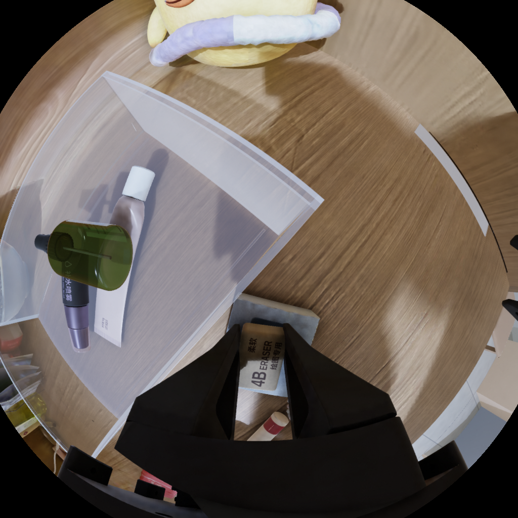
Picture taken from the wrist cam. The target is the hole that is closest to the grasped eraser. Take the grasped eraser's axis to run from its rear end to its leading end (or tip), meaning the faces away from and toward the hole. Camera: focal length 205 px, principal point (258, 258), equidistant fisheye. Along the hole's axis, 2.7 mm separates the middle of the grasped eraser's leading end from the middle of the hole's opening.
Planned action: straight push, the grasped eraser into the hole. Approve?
Not yet. Swing the grasped eraser's rear end 4° closer to the camera, pivoting on its leading end. Roll it 6° clockwise, as seen from its rear end. Shift the grasped eraser 3 mm right. Then push it straight in.

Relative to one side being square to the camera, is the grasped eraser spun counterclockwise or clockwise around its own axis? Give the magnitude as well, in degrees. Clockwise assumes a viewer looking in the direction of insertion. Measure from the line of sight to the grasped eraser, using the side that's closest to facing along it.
8° clockwise

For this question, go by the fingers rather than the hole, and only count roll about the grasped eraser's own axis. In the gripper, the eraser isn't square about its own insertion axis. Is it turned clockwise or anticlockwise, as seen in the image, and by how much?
clockwise, 10°

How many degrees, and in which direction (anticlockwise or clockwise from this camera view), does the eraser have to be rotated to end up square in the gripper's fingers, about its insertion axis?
10°, anticlockwise

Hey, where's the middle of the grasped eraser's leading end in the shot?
(260, 352)

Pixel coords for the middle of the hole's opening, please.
(264, 350)

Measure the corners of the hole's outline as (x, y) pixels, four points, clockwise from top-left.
(252, 316), (294, 326), (275, 380), (236, 372)

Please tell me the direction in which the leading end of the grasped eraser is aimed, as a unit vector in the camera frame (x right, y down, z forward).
[0.01, -0.05, 1.00]

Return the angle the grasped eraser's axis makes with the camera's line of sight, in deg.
29

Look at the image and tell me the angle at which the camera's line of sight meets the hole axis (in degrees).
24

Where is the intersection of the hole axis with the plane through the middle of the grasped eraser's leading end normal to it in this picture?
(264, 352)

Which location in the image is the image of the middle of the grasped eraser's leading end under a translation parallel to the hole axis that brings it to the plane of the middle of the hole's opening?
(260, 351)

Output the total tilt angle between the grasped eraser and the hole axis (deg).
4
